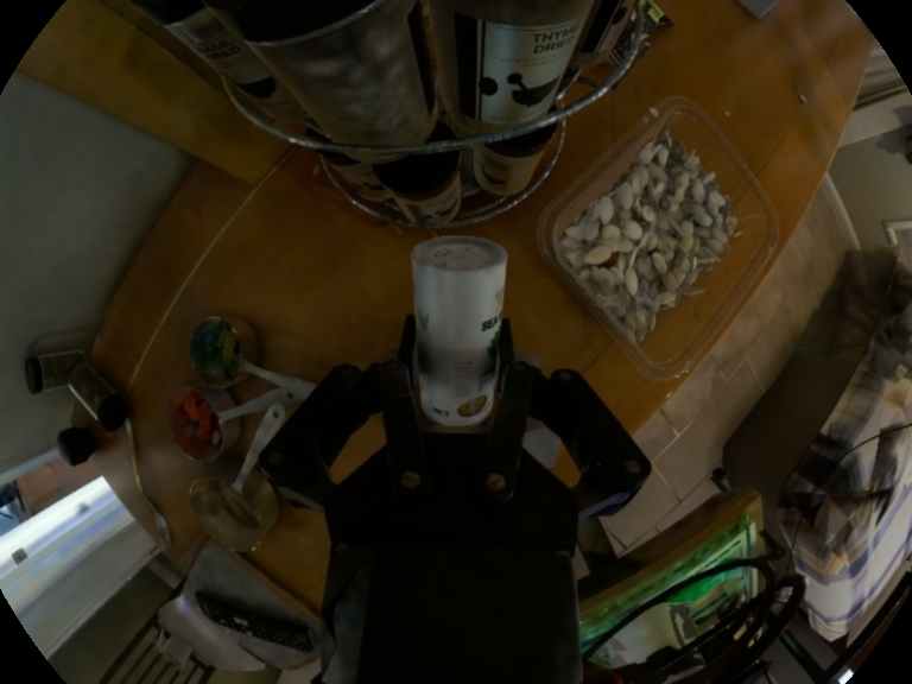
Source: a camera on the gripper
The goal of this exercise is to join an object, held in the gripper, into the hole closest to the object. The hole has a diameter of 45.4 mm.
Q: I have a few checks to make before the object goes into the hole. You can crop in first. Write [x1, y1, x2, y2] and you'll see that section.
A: [200, 190, 560, 550]
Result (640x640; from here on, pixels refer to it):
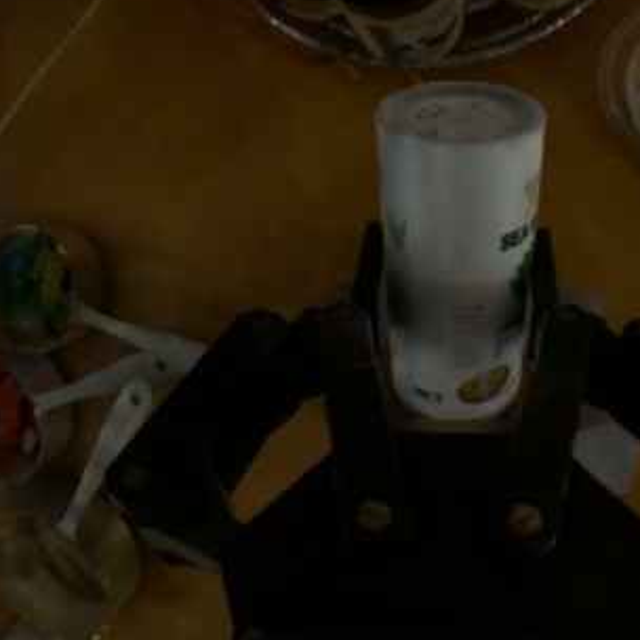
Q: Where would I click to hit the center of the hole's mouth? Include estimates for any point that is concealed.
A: (458, 370)
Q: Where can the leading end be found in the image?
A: (456, 377)
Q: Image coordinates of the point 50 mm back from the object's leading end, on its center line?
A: (458, 248)
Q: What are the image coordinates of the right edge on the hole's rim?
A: (526, 371)
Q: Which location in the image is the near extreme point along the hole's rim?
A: (457, 419)
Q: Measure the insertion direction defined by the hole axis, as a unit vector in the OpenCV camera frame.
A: [-0.01, 0.85, 0.53]
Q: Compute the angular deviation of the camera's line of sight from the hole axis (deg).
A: 49°
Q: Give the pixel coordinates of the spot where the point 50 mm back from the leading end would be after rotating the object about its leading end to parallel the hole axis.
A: (458, 241)
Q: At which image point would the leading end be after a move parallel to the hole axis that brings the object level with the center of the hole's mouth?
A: (456, 381)
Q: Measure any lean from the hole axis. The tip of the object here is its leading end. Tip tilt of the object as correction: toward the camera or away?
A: As correction, the tip should be tilted 4° toward the camera.
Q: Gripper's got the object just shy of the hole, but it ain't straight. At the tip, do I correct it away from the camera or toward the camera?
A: Toward
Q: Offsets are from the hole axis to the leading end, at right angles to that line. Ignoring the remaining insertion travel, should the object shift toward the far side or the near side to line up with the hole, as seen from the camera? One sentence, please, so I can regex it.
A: It should shift toward the far side.
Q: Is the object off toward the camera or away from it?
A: toward
